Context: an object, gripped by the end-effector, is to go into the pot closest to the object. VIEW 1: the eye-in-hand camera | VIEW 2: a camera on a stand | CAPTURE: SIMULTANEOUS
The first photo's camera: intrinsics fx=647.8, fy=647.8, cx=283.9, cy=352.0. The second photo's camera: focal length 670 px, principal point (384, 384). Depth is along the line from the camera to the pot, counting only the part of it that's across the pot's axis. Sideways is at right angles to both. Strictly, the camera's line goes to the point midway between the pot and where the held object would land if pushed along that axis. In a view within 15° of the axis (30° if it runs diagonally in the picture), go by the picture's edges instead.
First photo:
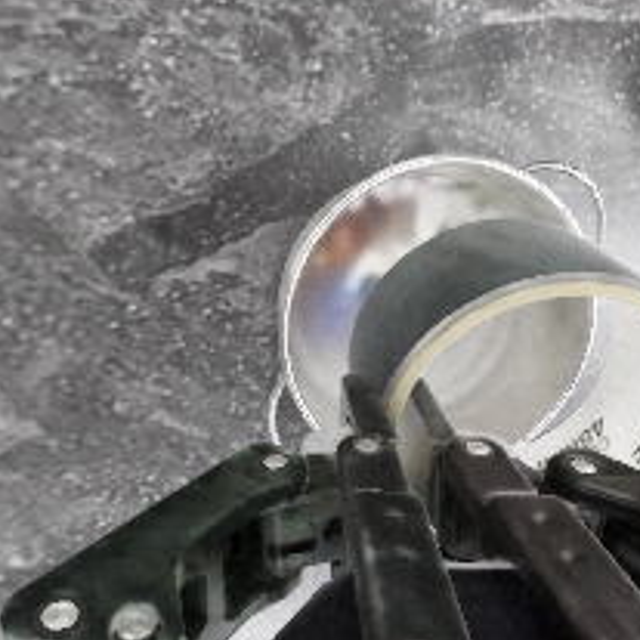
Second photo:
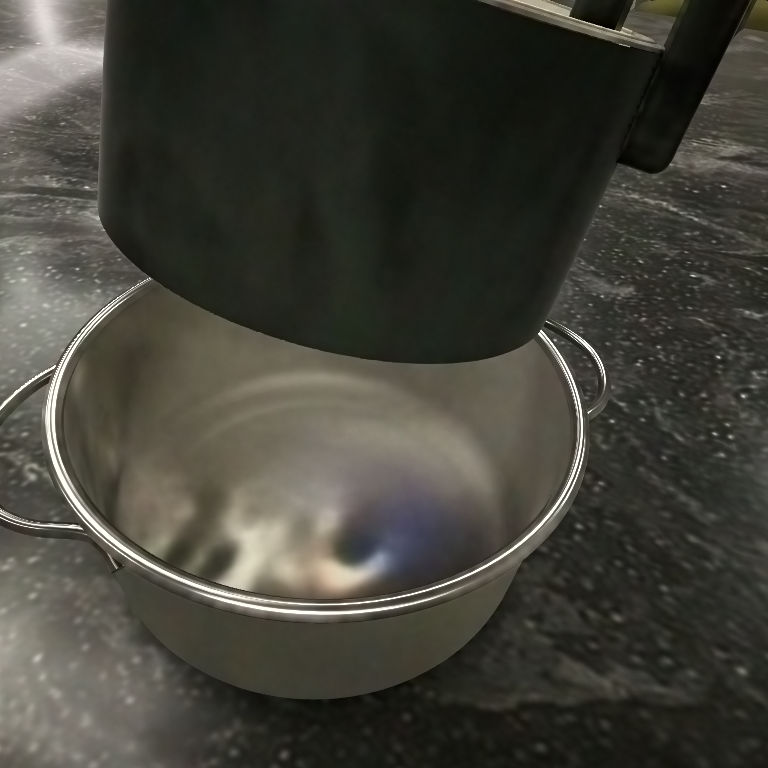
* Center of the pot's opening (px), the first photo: (444, 328)
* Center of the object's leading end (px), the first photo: (487, 355)
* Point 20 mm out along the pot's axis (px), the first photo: (467, 342)
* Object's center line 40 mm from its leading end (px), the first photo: (533, 423)
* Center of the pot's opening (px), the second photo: (327, 373)
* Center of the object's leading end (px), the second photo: (337, 236)
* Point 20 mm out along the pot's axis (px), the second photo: (330, 303)
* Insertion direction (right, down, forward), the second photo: [-0.09, 0.74, 0.67]
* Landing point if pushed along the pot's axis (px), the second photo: (330, 374)
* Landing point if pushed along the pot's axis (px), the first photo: (442, 328)

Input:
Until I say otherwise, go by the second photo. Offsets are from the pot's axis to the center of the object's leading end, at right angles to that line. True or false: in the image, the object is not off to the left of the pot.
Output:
True

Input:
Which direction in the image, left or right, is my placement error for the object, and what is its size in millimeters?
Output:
Right, 0.7 mm

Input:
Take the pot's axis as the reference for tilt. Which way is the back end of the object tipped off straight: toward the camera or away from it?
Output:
The back end is tipped away from the camera.

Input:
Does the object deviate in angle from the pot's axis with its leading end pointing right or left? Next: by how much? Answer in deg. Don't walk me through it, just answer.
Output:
Left, 11°

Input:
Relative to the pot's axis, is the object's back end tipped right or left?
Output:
Right
